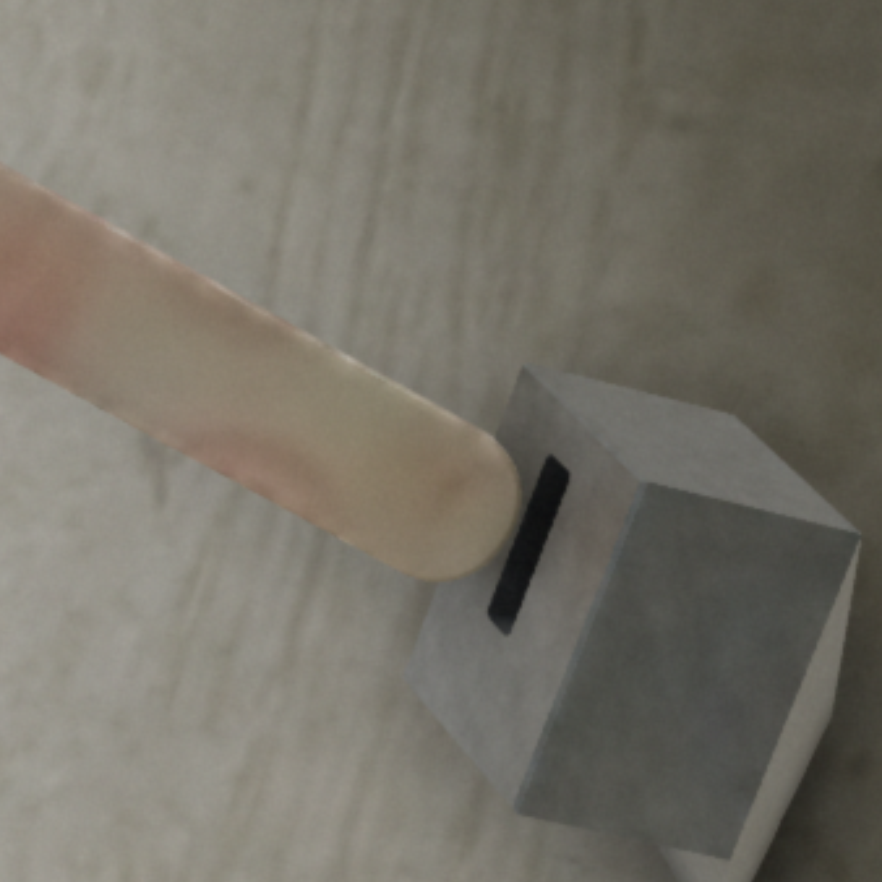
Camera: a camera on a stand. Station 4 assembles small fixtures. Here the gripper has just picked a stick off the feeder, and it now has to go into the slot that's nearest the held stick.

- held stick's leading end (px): [503, 535]
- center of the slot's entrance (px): [528, 545]
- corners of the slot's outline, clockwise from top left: [549, 451], [572, 474], [507, 639], [485, 614]
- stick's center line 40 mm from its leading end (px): [123, 326]
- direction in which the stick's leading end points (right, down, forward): [0.83, 0.45, 0.32]
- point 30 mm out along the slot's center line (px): [227, 473]
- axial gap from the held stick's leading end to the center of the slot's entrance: 2.7 mm
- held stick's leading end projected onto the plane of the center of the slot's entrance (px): [530, 541]
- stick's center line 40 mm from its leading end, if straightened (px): [97, 437]
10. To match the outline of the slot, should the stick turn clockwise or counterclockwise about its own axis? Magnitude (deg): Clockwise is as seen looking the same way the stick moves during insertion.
clockwise, 1.2 degrees
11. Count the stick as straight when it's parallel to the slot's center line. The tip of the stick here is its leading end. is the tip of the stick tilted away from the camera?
no
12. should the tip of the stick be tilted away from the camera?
yes
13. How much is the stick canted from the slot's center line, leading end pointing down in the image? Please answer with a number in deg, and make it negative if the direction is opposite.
+14.3
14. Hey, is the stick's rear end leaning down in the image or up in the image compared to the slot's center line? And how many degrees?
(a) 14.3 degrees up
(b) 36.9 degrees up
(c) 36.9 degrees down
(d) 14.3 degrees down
a
